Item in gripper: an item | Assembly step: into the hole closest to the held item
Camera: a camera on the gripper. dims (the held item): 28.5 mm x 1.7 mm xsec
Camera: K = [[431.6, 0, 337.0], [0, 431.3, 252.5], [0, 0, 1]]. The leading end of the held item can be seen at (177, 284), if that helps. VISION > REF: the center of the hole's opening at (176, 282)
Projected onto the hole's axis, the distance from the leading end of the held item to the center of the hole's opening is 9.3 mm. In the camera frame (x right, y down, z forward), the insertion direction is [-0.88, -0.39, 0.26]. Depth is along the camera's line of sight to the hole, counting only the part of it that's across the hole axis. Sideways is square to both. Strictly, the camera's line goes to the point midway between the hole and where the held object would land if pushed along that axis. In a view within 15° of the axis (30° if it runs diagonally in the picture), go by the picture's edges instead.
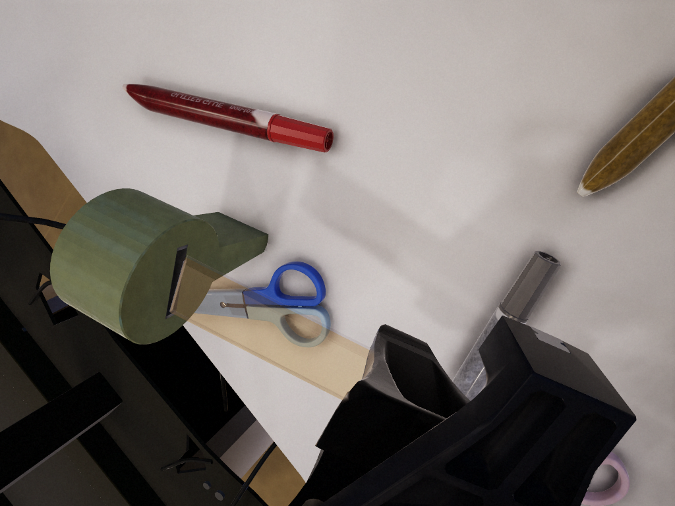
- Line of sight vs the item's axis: 72 degrees

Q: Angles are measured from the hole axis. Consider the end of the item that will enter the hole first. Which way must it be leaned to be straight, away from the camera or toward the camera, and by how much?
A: Away from the camera, 13°

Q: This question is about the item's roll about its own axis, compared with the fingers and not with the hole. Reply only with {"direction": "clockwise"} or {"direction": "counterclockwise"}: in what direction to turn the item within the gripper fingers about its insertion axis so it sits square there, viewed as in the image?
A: {"direction": "clockwise"}

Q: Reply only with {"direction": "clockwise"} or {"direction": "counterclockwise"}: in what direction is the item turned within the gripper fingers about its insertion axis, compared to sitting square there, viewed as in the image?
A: {"direction": "counterclockwise"}

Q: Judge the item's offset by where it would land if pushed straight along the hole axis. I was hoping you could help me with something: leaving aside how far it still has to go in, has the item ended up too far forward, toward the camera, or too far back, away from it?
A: forward

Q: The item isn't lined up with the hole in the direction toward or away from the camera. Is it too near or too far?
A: Too near
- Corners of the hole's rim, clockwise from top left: (177, 251), (186, 247), (175, 311), (166, 316)
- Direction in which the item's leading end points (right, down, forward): [-0.89, -0.45, 0.04]
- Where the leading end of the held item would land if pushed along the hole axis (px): (159, 275)

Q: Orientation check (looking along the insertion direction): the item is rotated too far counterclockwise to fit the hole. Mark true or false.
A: True

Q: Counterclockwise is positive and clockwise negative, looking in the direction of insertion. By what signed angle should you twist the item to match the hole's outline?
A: -4°
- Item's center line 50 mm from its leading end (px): (288, 340)
